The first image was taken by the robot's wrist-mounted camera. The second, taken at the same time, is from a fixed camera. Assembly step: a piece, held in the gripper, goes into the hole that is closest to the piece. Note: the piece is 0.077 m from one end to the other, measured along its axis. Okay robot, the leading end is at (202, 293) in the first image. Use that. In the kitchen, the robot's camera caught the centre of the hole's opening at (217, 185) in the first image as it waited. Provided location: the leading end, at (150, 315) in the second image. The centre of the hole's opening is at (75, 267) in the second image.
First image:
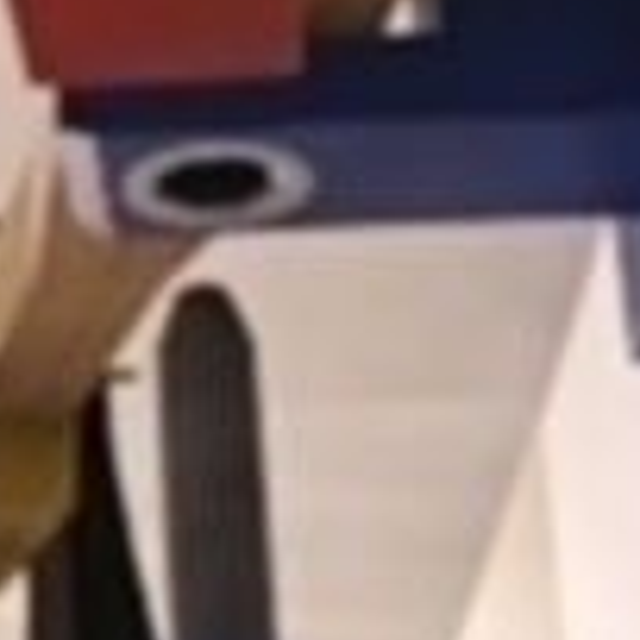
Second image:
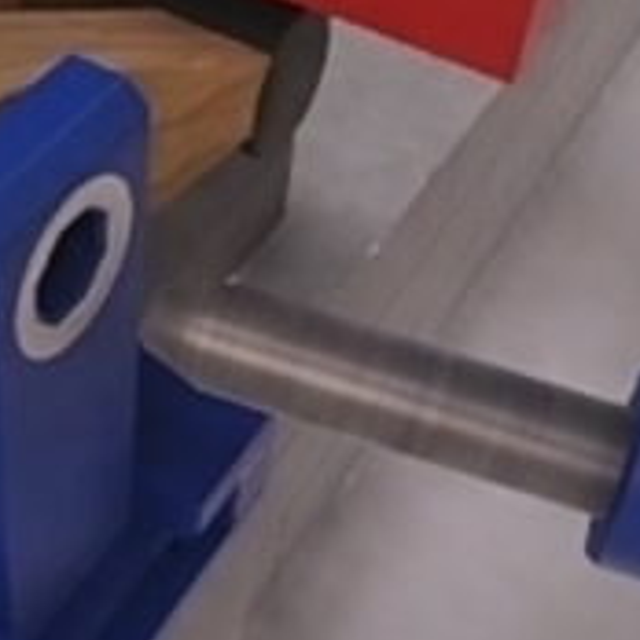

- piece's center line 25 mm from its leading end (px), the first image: (220, 588)
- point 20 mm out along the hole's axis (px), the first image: (232, 428)
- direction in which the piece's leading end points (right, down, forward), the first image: [-0.04, -0.86, 0.50]
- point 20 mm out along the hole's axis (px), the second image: (312, 380)
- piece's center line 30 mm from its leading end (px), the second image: (558, 444)
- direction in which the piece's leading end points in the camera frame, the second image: [-0.95, -0.30, 0.09]
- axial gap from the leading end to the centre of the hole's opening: 8 mm
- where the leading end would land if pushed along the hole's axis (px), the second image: (56, 269)
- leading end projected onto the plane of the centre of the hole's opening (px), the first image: (196, 200)
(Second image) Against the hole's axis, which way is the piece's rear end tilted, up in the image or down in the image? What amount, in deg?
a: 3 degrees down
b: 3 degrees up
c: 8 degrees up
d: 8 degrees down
c
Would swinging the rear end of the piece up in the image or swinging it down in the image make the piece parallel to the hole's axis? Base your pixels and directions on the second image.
down
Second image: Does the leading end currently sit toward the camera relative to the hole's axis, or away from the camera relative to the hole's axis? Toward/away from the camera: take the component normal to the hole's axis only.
toward
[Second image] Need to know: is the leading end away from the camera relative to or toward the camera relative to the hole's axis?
toward
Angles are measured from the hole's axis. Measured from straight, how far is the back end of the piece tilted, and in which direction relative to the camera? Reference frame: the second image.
8°, away from the camera
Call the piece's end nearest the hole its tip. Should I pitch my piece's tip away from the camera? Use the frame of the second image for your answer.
Yes.
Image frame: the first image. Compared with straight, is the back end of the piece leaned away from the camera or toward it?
Toward the camera
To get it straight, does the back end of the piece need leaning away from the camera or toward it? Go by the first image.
Away from the camera
